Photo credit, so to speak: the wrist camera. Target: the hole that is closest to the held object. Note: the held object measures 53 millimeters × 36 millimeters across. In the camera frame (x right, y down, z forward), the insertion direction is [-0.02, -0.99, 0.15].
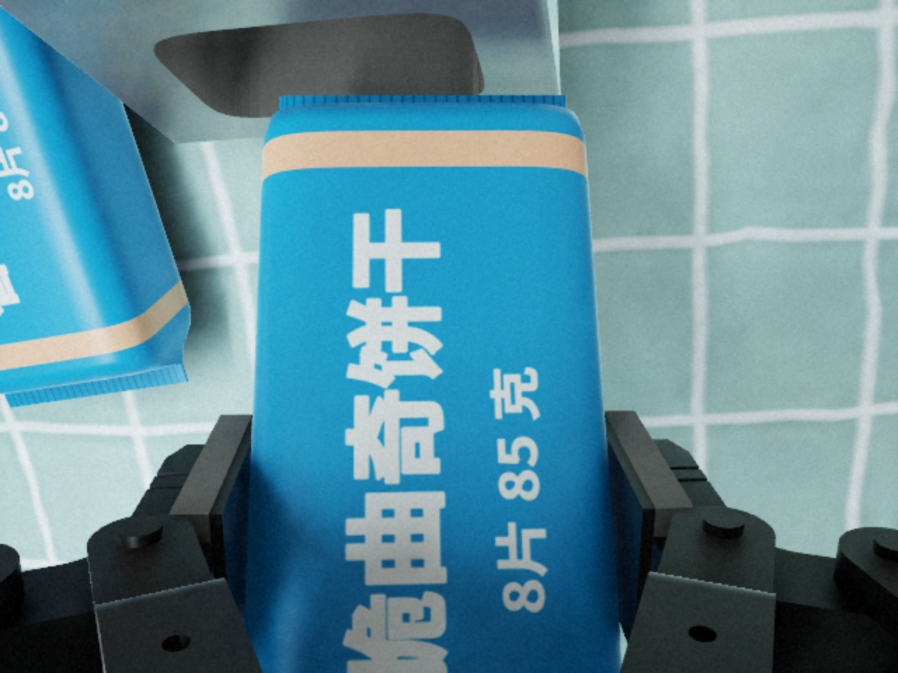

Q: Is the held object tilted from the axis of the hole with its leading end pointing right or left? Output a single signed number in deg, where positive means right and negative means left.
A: 0
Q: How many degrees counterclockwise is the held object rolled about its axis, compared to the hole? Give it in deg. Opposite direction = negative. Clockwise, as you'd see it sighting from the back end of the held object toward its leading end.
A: -11
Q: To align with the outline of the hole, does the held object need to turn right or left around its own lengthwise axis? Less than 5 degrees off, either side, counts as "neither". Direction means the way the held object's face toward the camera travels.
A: left
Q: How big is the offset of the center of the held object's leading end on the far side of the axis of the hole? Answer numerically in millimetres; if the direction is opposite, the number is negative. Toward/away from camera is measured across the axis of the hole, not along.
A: 0.3
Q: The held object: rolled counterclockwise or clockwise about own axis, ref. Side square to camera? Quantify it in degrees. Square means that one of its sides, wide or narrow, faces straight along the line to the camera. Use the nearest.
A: 1 degree clockwise
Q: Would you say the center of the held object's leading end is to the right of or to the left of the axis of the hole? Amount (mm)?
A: 17.0 mm right
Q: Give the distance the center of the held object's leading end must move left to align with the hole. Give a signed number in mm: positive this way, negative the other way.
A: 17.0
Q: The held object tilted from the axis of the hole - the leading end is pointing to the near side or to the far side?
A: far side
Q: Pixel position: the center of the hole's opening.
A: (327, 71)
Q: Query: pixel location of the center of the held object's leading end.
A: (423, 96)
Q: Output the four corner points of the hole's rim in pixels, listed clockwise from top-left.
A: (134, 38), (462, 6), (491, 100), (223, 121)
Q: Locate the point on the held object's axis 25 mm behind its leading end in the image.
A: (425, 225)
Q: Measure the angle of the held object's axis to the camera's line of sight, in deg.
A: 59
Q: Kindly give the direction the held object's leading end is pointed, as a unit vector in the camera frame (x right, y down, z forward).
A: [-0.02, -0.96, 0.29]
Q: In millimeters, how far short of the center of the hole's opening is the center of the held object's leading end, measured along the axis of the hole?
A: 4.2 mm
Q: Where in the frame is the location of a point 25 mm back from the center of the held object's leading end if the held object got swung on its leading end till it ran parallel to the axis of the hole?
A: (425, 232)
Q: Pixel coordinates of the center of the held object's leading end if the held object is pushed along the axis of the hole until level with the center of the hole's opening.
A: (423, 74)
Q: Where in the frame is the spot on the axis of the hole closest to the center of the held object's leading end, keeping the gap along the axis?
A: (327, 94)
